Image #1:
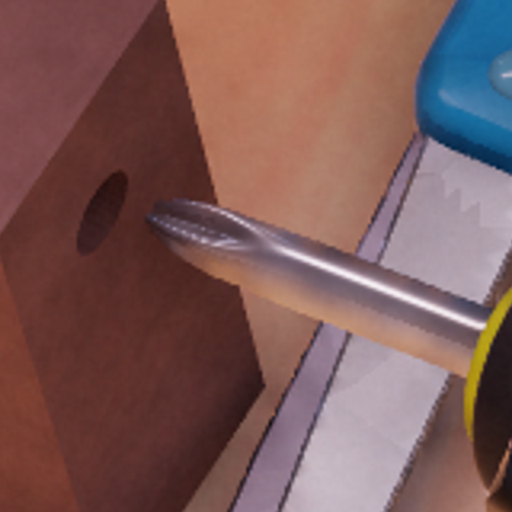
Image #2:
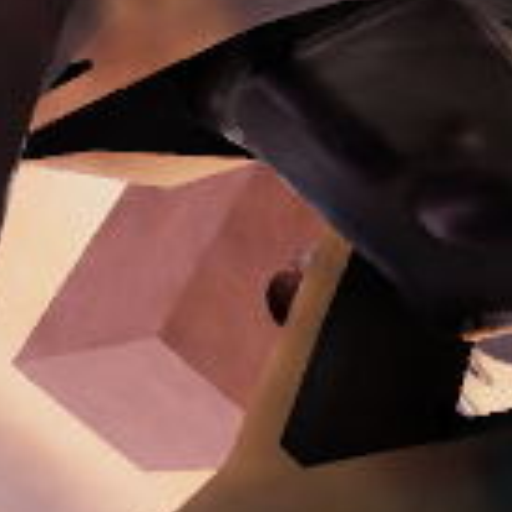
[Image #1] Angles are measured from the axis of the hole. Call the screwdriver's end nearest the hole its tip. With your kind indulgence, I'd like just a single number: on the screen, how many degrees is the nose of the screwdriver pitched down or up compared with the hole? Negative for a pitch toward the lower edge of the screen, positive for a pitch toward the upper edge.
-4°

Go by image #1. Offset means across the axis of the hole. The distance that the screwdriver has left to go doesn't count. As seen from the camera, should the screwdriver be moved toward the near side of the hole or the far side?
near

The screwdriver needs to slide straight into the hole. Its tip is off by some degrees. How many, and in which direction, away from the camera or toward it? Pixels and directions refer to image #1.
9 degrees, away from the camera.

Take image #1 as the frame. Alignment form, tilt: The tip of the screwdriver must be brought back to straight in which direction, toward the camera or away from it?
The tip must be brought back 9° toward the camera.

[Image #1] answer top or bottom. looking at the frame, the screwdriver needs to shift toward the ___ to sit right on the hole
bottom

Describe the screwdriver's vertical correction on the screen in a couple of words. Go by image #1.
Move it down
